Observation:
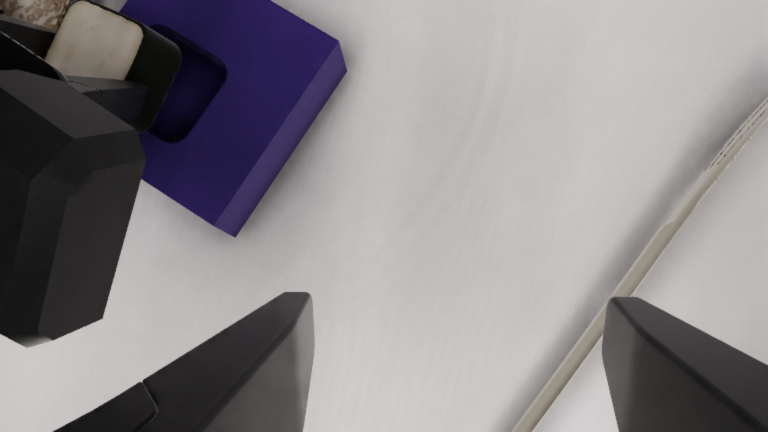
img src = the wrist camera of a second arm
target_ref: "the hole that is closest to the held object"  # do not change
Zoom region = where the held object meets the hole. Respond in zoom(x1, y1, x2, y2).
zoom(10, 0, 340, 330)
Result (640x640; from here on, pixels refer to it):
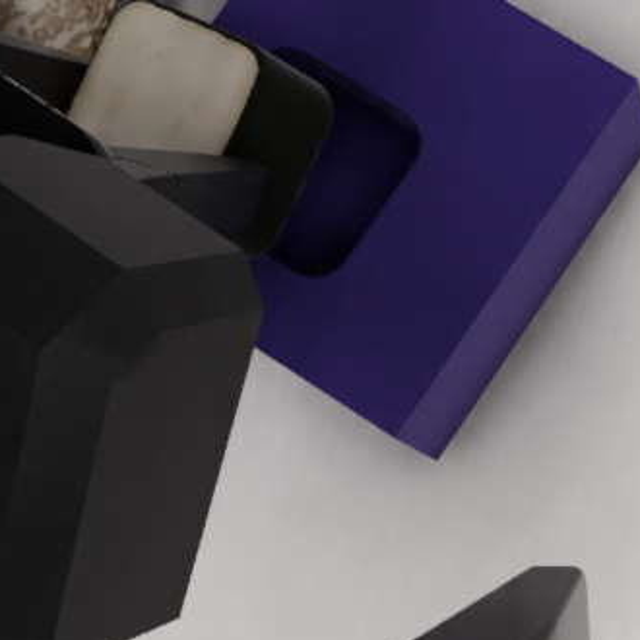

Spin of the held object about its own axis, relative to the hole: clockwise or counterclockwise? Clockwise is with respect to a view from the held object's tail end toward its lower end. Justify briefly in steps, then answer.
Across its lower end, its midline runs from [192, 236] to [274, 63]
Matched to the hole, that would run from [186, 232] to [280, 67]
So it's rolled about 5° counterclockwise
Answer: counterclockwise

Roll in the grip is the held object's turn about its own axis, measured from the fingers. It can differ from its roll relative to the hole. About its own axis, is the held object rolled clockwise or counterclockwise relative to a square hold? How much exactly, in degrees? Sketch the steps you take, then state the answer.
Across its lower end, its midline runs from [192, 236] to [274, 63]
Square in the fingers, that would run from [185, 232] to [281, 67]
So it's rolled about 6° counterclockwise
Answer: counterclockwise, 6 degrees

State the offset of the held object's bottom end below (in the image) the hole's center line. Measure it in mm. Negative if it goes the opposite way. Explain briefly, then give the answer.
Lower end at [233, 150], hole at [300, 160]
Gap along the axis ≈ 9.1 mm
Pushed straight in, it lands at [250, 165]
Its miss has a component of 4.2 px down in the image
Scale that way ≈ 4.44 px/mm
Offset = 4.2 / 4.44 = 0.9 mm
Answer: +0.9

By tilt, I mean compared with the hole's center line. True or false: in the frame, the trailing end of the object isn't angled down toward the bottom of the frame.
False

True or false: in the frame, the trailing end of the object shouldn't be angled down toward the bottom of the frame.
True
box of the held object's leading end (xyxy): [123, 32, 348, 273]
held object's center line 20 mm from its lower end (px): [167, 117]
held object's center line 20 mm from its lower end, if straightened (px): [192, 113]
